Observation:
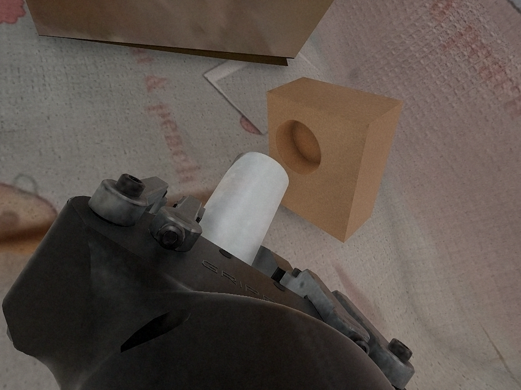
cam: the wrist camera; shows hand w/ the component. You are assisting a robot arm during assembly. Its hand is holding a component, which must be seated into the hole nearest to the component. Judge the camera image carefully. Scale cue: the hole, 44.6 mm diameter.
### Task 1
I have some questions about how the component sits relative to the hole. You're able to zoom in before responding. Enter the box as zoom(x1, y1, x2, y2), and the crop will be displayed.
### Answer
zoom(100, 30, 360, 290)
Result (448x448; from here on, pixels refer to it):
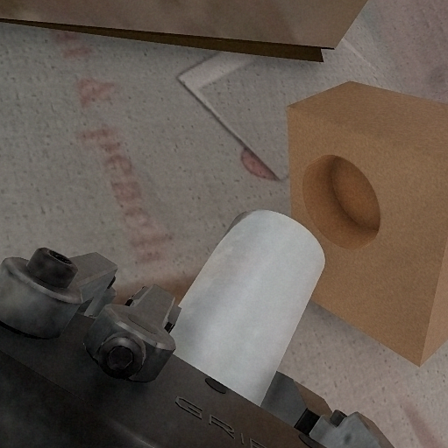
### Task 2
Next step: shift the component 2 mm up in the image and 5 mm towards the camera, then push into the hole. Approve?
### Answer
No. Swing the component's rear end 24° up in the image and 8° away from the camera, pivoting on its leading end. Then make that move, and guide it straight in.
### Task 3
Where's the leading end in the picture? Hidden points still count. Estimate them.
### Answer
(276, 247)
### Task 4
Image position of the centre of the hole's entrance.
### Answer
(338, 204)
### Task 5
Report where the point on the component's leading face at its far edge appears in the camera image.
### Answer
(252, 264)
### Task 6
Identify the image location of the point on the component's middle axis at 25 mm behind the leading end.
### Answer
(251, 293)
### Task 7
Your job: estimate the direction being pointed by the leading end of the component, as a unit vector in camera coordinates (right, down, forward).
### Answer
[0.39, -0.75, 0.53]
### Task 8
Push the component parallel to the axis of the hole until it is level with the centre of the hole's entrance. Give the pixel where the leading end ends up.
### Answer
(334, 213)
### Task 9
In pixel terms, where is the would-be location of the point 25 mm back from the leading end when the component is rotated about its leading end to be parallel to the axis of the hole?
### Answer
(230, 276)
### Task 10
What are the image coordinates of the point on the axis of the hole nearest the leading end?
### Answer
(280, 239)
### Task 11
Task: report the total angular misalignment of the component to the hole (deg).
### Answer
25
